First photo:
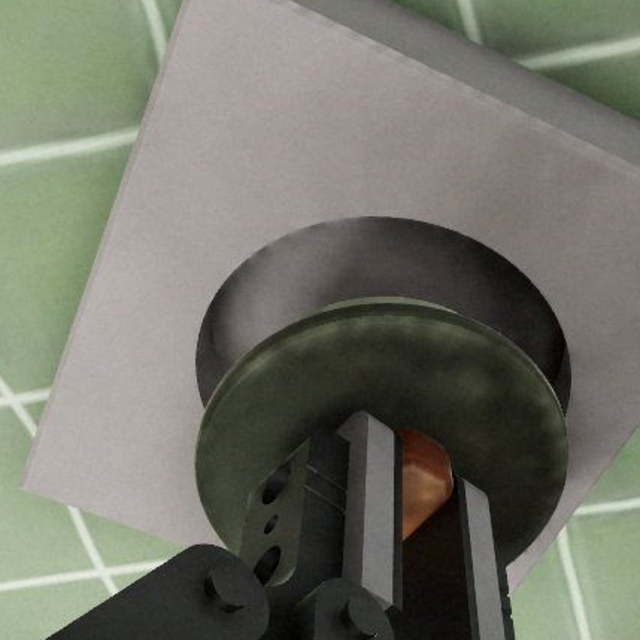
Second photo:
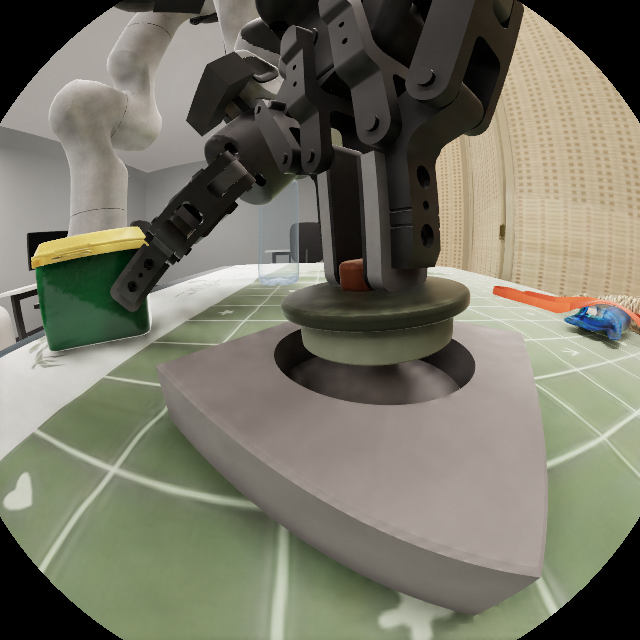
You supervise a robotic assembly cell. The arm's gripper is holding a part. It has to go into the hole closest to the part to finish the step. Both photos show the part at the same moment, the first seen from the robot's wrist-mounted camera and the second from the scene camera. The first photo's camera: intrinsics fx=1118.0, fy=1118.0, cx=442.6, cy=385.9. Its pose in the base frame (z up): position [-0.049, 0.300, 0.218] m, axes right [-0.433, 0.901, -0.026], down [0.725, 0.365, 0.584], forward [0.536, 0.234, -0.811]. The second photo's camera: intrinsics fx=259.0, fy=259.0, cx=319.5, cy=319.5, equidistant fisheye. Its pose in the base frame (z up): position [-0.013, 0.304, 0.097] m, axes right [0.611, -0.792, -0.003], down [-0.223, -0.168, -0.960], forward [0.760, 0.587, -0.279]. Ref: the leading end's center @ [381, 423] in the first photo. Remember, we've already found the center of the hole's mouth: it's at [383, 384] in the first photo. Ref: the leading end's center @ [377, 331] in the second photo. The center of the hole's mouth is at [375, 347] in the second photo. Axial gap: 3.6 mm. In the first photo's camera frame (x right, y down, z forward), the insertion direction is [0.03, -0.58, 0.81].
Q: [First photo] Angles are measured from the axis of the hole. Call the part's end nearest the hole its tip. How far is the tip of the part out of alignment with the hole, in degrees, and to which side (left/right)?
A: 6 degrees, left
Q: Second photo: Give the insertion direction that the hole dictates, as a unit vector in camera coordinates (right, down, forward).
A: [0.00, 0.96, 0.28]
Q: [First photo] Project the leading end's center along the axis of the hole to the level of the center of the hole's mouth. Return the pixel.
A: [382, 410]
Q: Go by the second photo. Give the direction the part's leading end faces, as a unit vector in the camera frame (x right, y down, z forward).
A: [0.12, 0.95, 0.28]
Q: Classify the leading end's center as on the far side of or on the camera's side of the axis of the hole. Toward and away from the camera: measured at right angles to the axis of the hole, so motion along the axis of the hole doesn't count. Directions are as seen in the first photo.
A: Far side
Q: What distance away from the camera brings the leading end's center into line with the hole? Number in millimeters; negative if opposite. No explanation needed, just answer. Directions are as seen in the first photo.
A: -5.3
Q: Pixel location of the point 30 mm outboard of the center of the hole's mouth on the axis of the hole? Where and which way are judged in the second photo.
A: [380, 249]
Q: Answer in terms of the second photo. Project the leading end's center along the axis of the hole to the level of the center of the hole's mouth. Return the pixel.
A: [376, 341]
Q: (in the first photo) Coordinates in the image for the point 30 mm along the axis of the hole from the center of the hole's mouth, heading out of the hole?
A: [369, 505]
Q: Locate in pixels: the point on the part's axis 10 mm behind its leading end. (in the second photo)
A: [375, 301]
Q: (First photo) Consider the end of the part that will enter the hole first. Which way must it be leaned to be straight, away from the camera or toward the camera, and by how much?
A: Toward the camera, 2°
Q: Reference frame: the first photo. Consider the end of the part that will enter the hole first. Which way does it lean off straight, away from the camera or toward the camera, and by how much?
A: Away from the camera, 2°
